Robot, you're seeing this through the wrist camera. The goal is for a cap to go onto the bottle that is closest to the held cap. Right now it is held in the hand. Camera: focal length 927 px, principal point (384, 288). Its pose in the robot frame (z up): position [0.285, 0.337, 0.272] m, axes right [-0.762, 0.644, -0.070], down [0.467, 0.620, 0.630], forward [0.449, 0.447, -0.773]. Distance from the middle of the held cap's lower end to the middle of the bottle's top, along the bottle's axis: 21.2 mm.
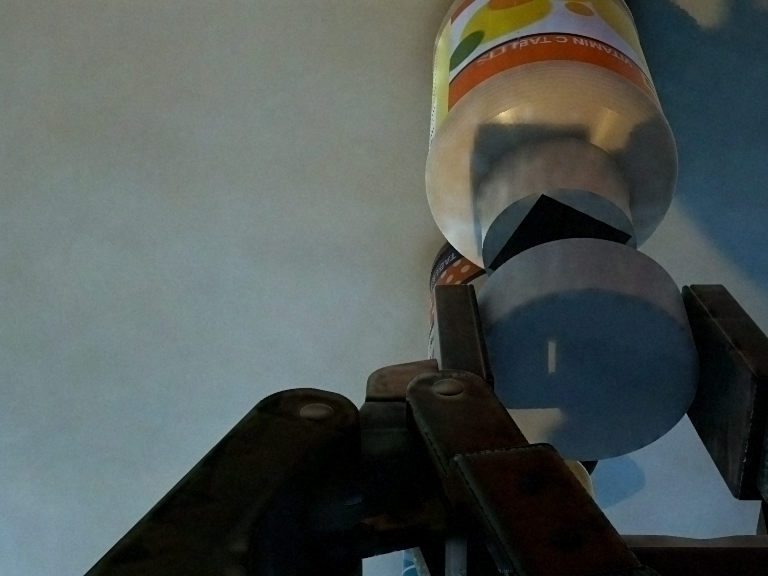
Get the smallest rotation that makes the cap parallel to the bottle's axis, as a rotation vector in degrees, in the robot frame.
[-4, 1, 0]

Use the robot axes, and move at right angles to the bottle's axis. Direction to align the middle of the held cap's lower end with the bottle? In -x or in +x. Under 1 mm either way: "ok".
ok

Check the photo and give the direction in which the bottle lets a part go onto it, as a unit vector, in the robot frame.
[0.00, 0.00, -1.00]

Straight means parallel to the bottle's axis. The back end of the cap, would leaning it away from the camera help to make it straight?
Yes

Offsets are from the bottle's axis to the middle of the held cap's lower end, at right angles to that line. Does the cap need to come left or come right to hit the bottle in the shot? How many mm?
Left, 1 mm

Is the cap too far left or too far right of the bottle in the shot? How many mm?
Right, 1 mm

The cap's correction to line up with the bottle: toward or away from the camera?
Toward

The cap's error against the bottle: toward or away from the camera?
Away

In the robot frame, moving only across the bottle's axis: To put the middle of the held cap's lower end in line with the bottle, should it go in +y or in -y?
-y
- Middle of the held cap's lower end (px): (576, 327)
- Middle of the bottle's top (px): (558, 252)
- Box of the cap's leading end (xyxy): [471, 238, 685, 405]
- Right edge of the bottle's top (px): (637, 242)
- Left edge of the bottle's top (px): (482, 262)
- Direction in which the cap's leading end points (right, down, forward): [0.10, -0.58, 0.81]
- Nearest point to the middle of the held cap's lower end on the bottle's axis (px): (567, 321)
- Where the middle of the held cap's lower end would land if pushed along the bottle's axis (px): (566, 258)
